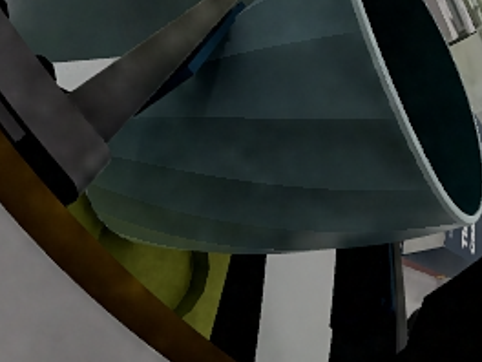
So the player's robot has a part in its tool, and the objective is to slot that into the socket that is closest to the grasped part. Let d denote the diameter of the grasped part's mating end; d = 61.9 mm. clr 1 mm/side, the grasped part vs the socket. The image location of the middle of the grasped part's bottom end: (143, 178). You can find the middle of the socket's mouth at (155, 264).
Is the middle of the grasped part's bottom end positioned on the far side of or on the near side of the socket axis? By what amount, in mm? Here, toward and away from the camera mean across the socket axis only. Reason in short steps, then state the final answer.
Leading end at (143, 178), socket at (155, 264)
Gap along the axis ≈ 13.9 mm
Pushed straight in, it lands at (127, 182)
Its miss has a component of 21.2 px to the near side
Scale that way ≈ 1.86 px/mm
Offset = 21.2 / 1.86 = 11.4 mm
Answer: 11.4 mm to the near side
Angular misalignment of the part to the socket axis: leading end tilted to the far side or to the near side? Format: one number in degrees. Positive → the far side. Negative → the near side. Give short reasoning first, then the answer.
Leading end at (143, 178)
50 mm back along its center line: (224, 152)
If it were straight, that would be at (218, 158)
The difference has a component of 6.7 px to the far side
At about 2.12 px/mm, that's 6.7 / 2.12 = 3.2 mm
Its tail end leans asin(3.2 / 50) = 4° that way, so its leading end points to the near side
Answer: -4
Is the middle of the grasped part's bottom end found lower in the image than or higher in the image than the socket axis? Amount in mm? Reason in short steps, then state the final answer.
Leading end at (143, 178), socket at (155, 264)
Gap along the axis ≈ 13.9 mm
Pushed straight in, it lands at (127, 182)
Its miss has a component of 84.0 px toward the top of the picture
Scale that way ≈ 2.08 px/mm
Offset = 84.0 / 2.08 = 40.4 mm
Answer: 40.4 mm higher
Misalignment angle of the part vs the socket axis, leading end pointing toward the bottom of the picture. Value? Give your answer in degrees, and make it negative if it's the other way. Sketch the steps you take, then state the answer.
Leading end at (143, 178)
50 mm back along its center line: (224, 152)
If it were straight, that would be at (218, 158)
The difference has a component of 6.1 px toward the top of the picture
At about 2.78 px/mm, that's 6.1 / 2.78 = 2.2 mm
Its tail end leans asin(2.2 / 50) = 3° that way, so its leading end points toward the bottom of the picture
Answer: 3
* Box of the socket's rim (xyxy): [92, 199, 208, 327]
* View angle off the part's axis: 37 degrees
